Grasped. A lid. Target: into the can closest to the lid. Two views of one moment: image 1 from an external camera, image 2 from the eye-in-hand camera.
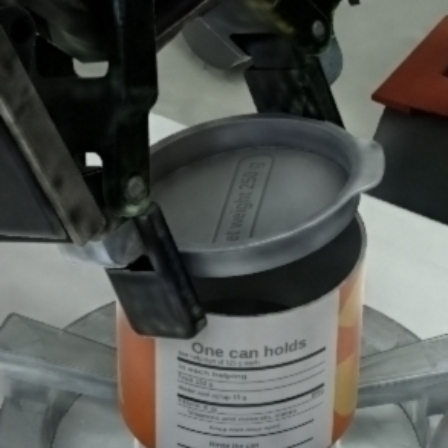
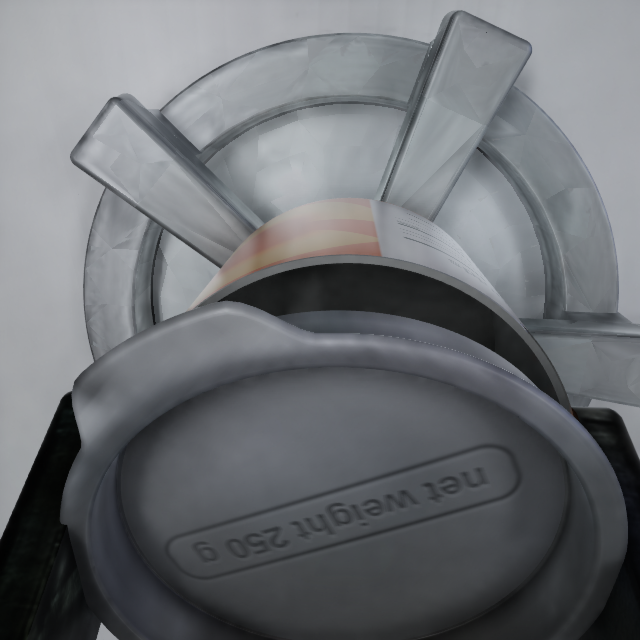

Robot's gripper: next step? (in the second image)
Swing the lid's back end 12.8° toward the viewer, pivoting on its leading end. Shift the lid 1 mm to the right. Then slide it straight in.
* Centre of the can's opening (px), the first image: [241, 237]
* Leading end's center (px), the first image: [243, 210]
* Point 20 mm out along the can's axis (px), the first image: [242, 175]
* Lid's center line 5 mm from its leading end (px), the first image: [240, 193]
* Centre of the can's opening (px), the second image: [347, 474]
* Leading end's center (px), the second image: [339, 508]
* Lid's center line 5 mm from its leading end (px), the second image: [339, 539]
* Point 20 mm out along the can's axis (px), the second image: [346, 569]
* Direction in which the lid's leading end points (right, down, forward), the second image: [0.04, -0.52, 0.86]
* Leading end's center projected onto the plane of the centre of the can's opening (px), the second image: [340, 475]
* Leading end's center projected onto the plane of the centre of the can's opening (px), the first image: [243, 234]
